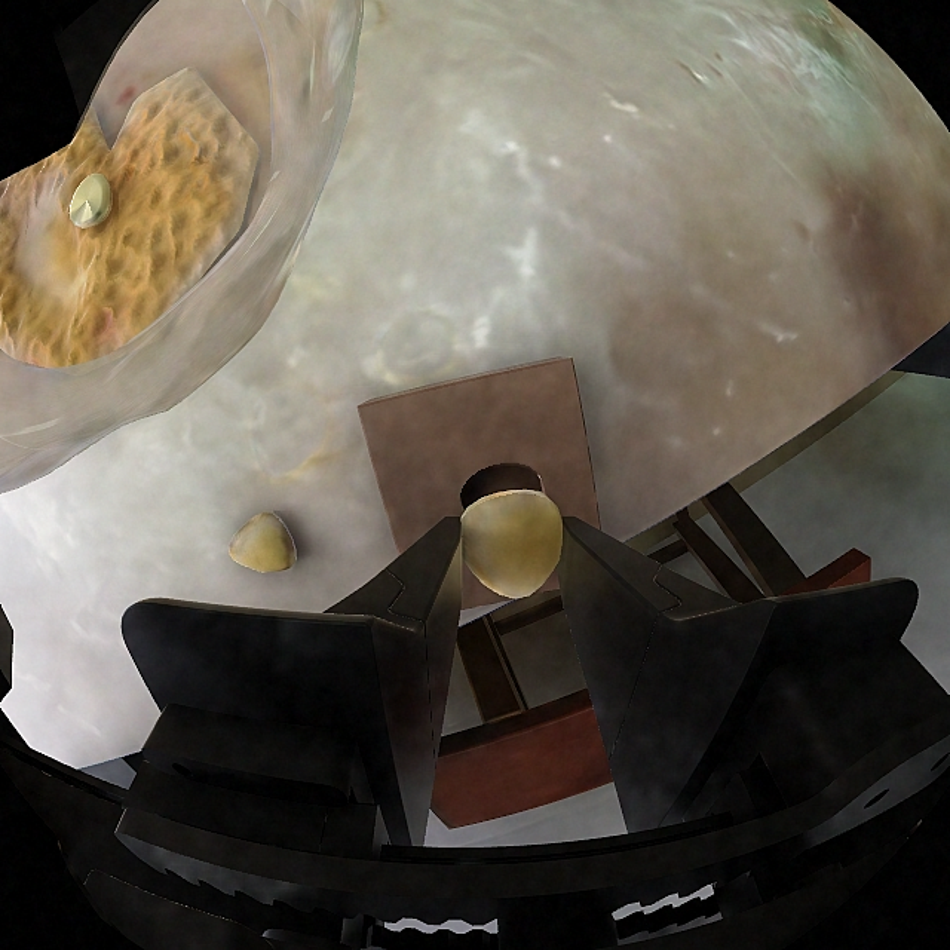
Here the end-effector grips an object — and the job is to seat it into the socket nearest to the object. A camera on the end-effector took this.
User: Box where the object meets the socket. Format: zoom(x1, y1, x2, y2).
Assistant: zoom(400, 400, 630, 630)
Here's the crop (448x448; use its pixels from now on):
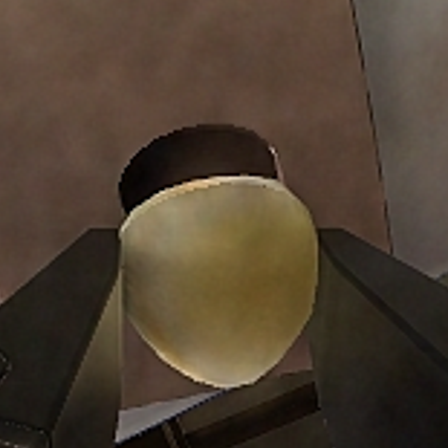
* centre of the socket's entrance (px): (207, 214)
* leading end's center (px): (220, 260)
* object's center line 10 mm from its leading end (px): (228, 307)
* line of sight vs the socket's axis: 19.5 degrees
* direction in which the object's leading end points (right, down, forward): [-0.03, -0.44, 0.90]
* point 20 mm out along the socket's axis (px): (220, 260)
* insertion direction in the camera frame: [-0.03, -0.25, 0.97]
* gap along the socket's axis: 30.9 mm
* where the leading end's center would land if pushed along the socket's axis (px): (199, 188)
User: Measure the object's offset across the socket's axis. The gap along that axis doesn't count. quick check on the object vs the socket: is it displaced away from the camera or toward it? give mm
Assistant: toward the camera, 4.6 mm
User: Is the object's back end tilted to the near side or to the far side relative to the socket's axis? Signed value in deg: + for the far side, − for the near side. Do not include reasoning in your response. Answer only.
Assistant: 11.1
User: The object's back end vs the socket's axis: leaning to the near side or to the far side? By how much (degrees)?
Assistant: 11.1 degrees to the far side
